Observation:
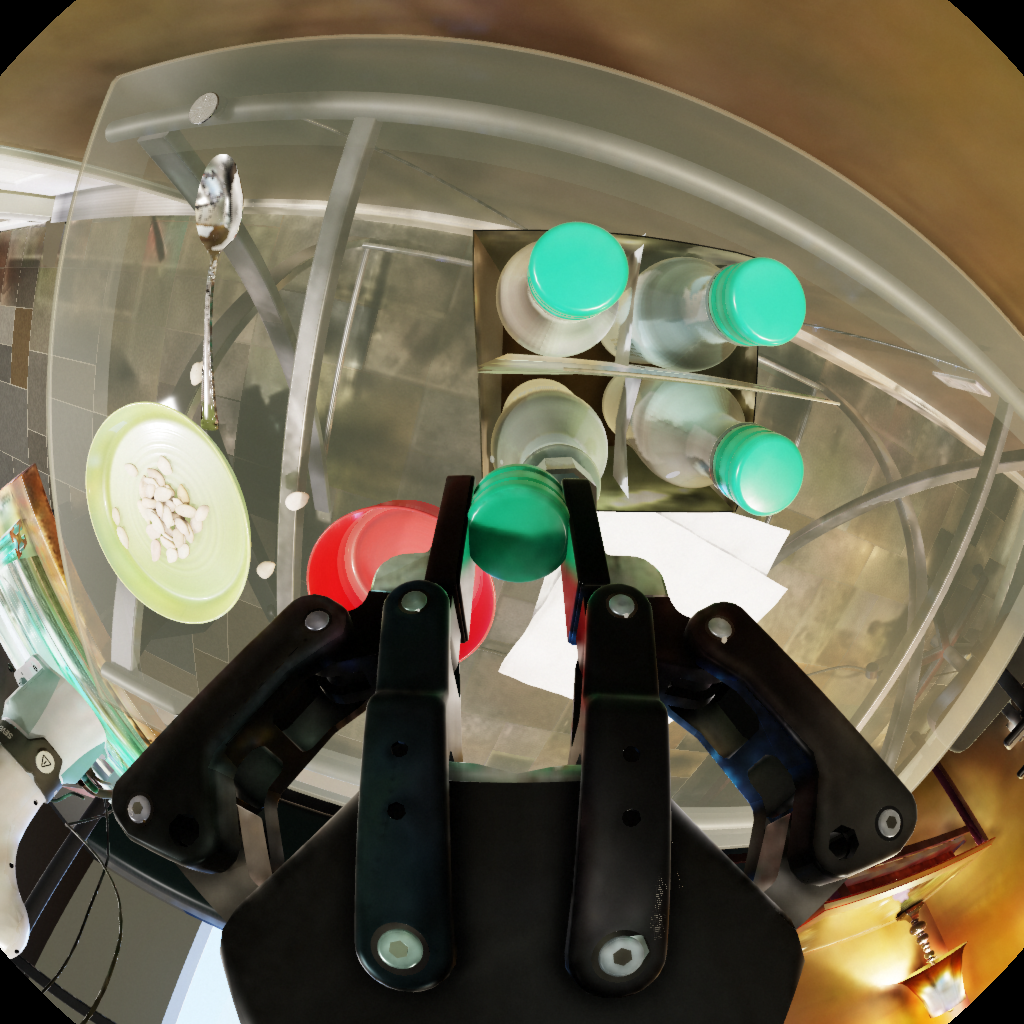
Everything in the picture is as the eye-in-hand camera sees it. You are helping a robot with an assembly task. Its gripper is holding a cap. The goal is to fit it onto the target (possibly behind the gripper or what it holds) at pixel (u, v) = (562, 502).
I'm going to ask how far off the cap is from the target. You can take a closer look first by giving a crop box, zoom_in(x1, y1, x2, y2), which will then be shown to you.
zoom_in(360, 310, 650, 600)
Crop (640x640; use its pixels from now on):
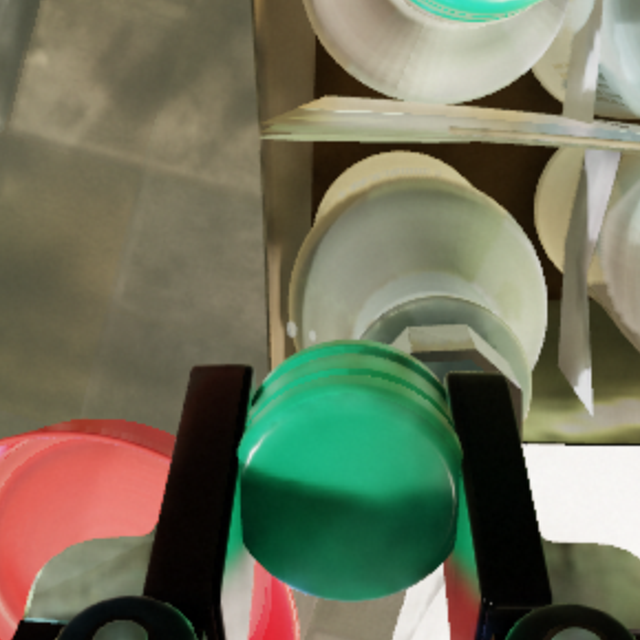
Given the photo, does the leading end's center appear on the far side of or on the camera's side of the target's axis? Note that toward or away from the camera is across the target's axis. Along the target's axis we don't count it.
camera's side
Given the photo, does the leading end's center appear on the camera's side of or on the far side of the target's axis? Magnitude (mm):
camera's side, 2 mm
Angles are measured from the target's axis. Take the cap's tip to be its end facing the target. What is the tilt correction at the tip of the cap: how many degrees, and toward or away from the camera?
3° away from the camera
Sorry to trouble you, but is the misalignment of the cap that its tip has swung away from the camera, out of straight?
No
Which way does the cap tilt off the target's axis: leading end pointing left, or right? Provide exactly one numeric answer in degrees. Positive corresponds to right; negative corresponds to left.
1
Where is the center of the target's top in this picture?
[446, 424]
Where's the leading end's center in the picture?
[352, 440]
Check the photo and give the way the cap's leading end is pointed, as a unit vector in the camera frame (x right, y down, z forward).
[0.03, -0.40, 0.91]
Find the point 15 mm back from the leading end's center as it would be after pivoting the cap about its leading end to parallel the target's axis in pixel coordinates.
[351, 490]
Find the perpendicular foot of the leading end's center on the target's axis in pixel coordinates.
[451, 444]
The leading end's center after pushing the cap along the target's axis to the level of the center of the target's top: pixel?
[352, 421]
